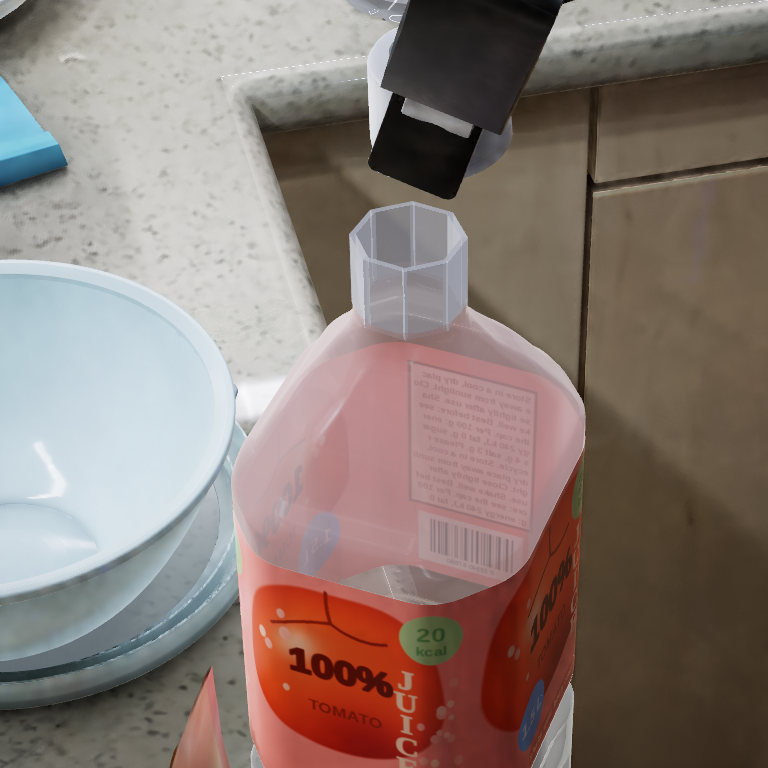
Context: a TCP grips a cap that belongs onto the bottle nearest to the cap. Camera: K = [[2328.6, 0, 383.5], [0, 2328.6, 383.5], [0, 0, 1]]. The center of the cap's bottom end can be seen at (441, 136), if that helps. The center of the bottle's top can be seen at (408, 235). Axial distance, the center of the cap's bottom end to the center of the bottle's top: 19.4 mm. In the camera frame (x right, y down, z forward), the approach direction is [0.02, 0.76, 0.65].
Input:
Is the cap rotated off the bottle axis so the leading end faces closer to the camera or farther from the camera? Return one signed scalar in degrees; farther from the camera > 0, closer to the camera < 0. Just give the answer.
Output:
5

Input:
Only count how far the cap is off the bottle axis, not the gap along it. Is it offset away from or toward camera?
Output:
Away

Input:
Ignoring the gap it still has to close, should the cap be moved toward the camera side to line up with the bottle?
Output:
Yes

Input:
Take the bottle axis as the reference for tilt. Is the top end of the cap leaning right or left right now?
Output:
Left
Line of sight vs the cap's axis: 51°
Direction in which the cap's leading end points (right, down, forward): [0.11, 0.71, 0.70]
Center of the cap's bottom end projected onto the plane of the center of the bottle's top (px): (442, 205)
